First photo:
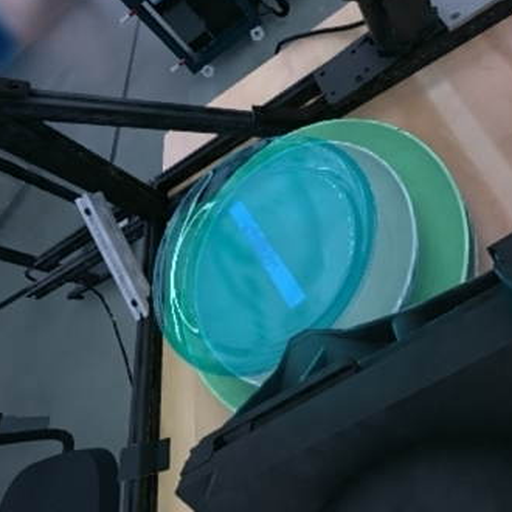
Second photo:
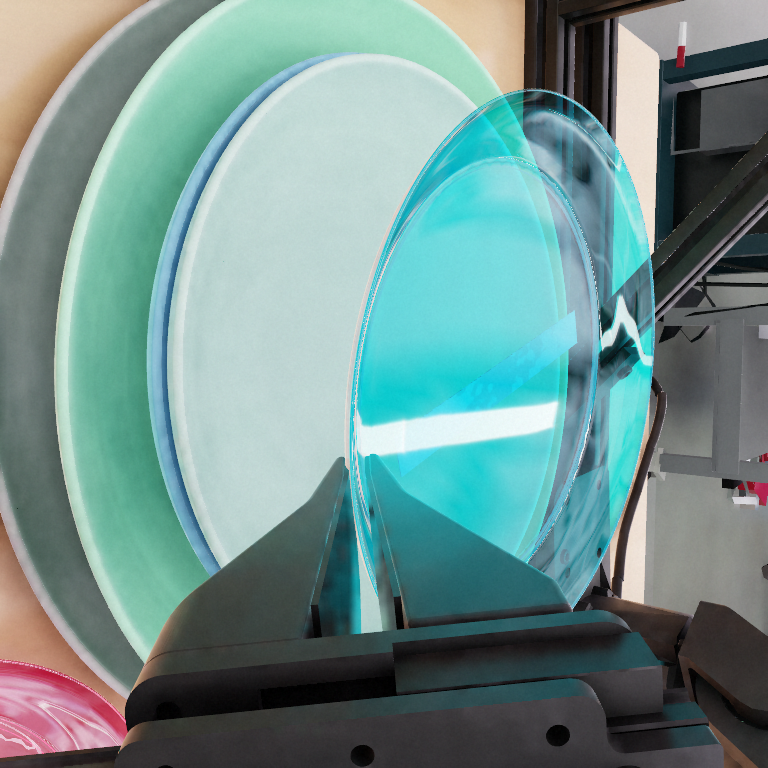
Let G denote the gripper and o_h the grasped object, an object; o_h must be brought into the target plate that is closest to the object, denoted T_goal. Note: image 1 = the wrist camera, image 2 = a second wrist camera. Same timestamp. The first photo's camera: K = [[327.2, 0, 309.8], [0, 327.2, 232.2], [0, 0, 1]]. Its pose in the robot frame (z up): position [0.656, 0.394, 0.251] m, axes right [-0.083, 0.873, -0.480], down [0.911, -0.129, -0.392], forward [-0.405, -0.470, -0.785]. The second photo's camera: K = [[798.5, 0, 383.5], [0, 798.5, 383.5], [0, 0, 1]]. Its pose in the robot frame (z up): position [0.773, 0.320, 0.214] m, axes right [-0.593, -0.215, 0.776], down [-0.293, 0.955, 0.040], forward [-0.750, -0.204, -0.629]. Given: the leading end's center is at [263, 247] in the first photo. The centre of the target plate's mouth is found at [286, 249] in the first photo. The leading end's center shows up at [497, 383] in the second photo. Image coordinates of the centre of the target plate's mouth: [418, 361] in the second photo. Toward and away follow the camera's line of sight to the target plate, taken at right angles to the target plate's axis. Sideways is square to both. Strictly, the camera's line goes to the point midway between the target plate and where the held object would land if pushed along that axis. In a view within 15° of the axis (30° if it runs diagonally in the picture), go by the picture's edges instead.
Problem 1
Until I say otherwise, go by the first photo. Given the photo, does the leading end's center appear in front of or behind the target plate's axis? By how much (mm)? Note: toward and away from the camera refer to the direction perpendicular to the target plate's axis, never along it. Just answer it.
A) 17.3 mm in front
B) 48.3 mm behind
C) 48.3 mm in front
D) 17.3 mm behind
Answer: A

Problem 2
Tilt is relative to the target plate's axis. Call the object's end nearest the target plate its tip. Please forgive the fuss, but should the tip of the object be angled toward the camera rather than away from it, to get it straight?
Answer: Yes

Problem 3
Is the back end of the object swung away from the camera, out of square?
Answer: No

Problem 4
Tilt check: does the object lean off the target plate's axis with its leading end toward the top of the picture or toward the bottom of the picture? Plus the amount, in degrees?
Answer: down, 3 deg

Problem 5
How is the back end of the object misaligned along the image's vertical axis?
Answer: Tilted up

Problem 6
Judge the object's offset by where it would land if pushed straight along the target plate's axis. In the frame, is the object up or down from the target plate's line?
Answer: It's down from the line in the frame.
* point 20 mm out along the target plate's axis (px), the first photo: [272, 240]
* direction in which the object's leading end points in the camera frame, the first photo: [0.41, 0.41, 0.81]
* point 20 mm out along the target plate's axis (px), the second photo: [467, 363]
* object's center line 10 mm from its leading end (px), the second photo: [528, 388]
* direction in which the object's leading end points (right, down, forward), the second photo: [-0.77, -0.12, 0.63]
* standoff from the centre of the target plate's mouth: 42.2 mm
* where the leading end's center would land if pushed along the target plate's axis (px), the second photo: [384, 378]
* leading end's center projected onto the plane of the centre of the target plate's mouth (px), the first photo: [296, 267]
